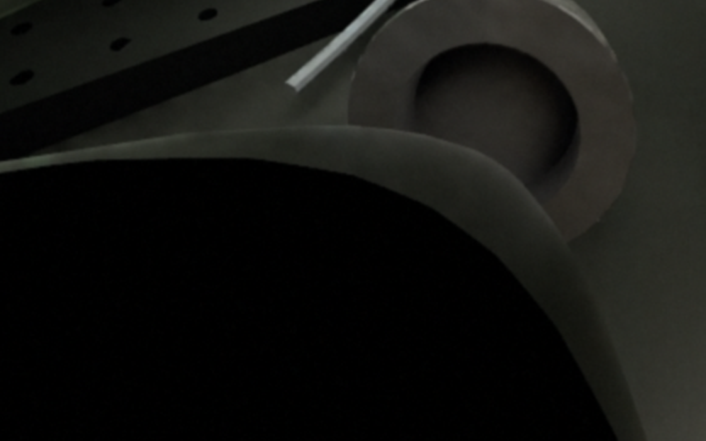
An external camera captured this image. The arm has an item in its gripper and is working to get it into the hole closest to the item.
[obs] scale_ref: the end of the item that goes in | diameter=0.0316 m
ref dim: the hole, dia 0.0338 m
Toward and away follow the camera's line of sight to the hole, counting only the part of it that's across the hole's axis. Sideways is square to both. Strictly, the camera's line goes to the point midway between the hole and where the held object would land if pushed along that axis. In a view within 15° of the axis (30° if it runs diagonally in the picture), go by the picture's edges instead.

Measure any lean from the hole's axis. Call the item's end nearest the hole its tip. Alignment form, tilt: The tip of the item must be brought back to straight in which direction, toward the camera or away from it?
The tip must be brought back 8.5° toward the camera.

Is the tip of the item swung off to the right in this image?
Yes.
